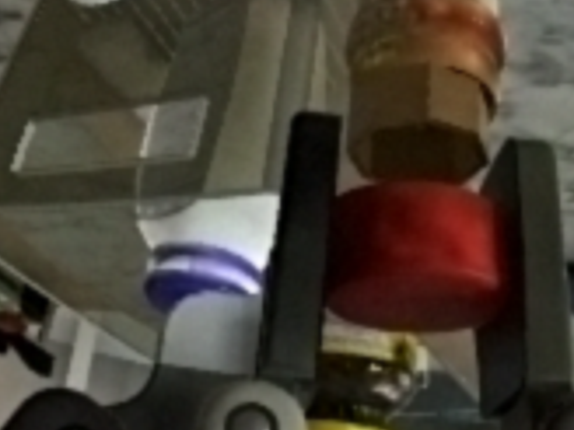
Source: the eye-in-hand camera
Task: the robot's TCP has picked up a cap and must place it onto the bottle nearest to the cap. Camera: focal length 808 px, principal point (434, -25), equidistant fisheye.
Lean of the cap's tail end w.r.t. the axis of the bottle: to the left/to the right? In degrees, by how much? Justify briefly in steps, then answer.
Leading end at (411, 222)
10 mm back along its center line: (408, 286)
If it were straight, that would be at (409, 286)
The difference has a component of 1.0 px to the left
At about 7.4 px/mm, that's 1.0 / 7.4 = 0.1 mm
Its tail end leans asin(0.1 / 10) = 1° that way, so its leading end points to the right
So: left, 1°
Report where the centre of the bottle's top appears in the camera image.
(417, 157)
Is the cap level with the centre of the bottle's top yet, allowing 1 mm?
no
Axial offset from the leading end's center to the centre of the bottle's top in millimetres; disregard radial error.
9.4 mm
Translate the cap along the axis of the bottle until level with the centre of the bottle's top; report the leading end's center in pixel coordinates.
(413, 166)
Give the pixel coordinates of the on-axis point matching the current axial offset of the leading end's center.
(415, 213)
